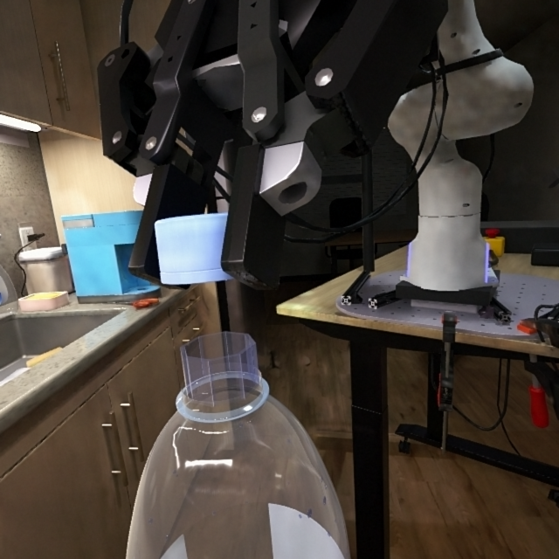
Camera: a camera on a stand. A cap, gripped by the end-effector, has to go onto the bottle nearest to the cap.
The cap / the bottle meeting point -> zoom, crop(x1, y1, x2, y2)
crop(100, 180, 330, 410)
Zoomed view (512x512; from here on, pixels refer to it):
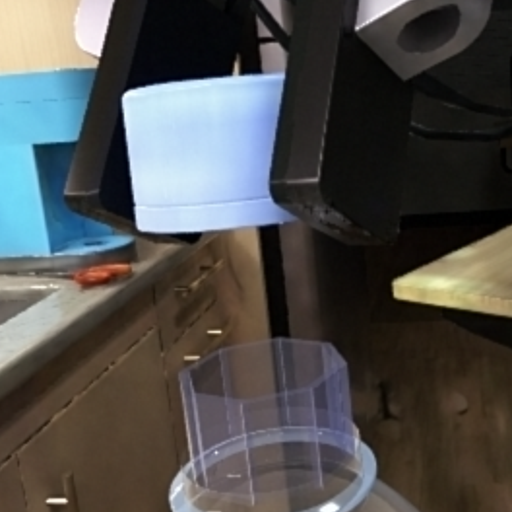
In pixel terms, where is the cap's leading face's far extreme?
(246, 206)
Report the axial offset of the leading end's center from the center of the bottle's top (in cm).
2.23
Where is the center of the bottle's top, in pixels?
(262, 367)
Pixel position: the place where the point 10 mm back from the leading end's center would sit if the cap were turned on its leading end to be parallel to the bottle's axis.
(239, 145)
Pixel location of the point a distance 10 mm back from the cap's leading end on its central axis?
(239, 144)
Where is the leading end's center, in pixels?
(247, 215)
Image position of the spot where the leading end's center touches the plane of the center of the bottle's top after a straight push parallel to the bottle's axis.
(264, 363)
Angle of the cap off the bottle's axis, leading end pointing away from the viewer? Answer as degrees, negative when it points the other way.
-4.9
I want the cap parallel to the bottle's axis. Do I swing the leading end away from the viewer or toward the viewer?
Away
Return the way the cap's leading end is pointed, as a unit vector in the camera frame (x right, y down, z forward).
[0.10, 0.99, 0.13]
